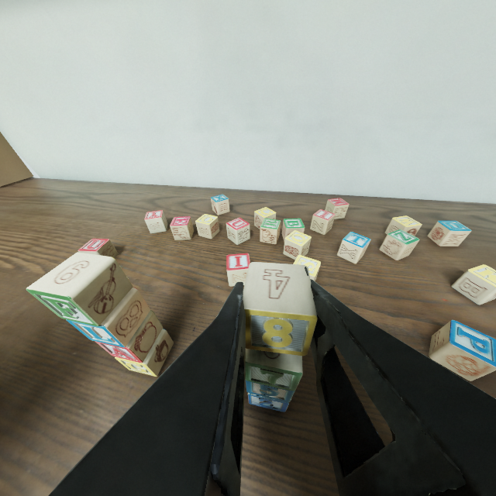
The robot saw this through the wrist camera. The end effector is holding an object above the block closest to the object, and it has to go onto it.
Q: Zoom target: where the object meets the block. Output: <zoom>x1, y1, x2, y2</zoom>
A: <zoom>230, 240, 380, 390</zoom>
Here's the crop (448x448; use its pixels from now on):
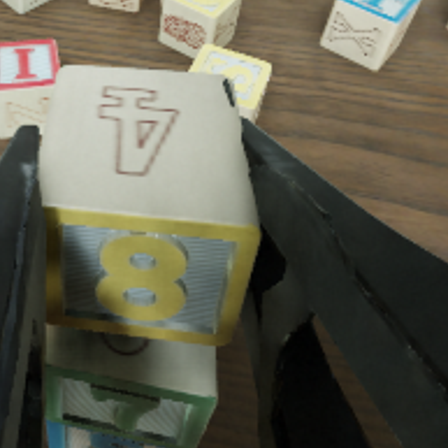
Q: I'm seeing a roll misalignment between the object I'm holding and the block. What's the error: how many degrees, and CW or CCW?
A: 3° CCW
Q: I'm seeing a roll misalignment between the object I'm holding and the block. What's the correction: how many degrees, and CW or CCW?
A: 3° CW
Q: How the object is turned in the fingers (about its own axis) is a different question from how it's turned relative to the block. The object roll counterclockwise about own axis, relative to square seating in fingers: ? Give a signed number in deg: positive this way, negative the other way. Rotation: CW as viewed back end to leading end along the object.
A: -8
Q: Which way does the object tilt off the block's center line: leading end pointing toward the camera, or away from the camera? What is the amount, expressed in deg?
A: Toward, 5°
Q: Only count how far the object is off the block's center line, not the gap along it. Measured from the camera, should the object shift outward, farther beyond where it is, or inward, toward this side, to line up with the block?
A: Inward
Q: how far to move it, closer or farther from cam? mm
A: closer, 2.3 mm
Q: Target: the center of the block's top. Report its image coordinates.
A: (133, 290)
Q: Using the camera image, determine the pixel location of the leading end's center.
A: (134, 251)
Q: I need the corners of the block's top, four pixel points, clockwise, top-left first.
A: (70, 206), (212, 228), (216, 400), (39, 363)
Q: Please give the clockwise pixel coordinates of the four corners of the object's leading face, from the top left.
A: (63, 178), (212, 191), (228, 350), (38, 325)
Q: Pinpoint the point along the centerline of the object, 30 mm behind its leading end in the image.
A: (142, 131)
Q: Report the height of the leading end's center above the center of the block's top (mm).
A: 9.3 mm
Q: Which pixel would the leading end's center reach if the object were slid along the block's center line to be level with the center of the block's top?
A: (130, 277)
